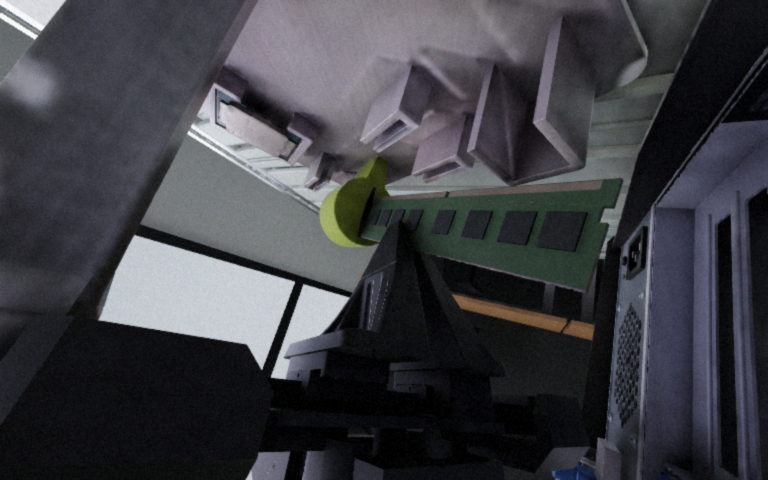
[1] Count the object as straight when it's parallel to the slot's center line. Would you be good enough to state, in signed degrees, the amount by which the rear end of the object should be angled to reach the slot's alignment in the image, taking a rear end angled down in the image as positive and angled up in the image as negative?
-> -8°
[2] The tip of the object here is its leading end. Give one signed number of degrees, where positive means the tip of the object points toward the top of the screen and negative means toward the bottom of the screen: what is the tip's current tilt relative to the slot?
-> 8
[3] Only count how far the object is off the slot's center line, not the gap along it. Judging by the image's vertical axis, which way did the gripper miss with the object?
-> Down
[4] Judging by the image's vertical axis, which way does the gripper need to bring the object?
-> Up
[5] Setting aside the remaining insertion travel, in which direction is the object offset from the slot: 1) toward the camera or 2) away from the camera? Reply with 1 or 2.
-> 1
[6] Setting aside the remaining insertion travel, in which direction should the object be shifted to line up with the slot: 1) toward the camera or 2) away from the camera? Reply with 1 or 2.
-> 2
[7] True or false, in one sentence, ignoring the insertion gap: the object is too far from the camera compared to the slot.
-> False, it is not too far from the camera.
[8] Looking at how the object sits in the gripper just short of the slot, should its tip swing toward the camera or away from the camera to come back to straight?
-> Its tip should swing 6° toward the camera.
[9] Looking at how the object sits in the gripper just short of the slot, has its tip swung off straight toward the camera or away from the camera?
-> Its tip has swung 6° away from the camera.
